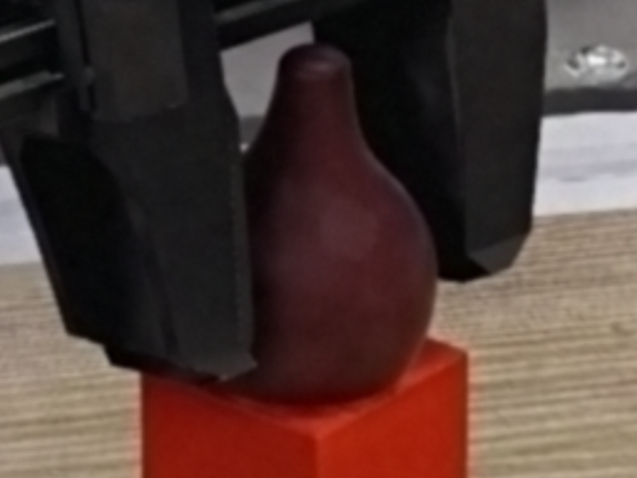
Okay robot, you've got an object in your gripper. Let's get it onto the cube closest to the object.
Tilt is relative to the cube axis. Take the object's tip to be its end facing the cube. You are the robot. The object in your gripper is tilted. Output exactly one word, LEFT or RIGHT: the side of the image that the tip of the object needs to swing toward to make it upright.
RIGHT
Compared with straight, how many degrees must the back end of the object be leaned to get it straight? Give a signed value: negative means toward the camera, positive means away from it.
+4°
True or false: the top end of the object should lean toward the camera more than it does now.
False
